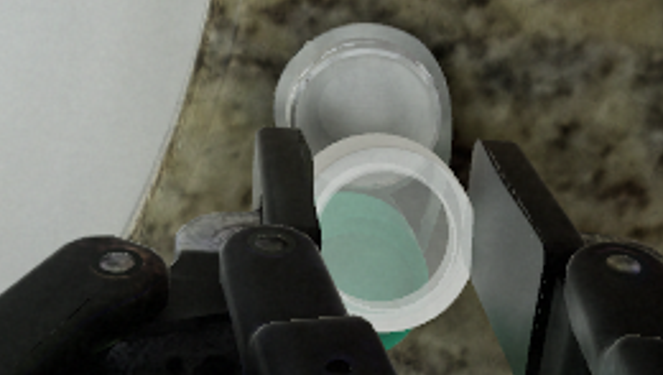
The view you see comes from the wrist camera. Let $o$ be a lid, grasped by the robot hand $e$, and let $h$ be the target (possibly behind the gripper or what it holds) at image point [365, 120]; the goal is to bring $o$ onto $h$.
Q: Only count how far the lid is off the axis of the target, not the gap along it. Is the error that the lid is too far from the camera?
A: Yes
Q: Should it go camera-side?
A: Yes.
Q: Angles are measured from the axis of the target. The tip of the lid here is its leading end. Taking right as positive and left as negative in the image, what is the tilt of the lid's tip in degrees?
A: -5°
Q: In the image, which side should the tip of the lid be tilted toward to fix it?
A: Right
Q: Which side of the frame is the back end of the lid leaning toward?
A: Right
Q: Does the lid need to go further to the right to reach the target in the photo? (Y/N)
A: Y
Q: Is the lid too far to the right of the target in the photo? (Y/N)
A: N
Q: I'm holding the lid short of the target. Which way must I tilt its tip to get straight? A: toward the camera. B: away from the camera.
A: A
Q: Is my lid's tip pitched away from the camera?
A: Yes.
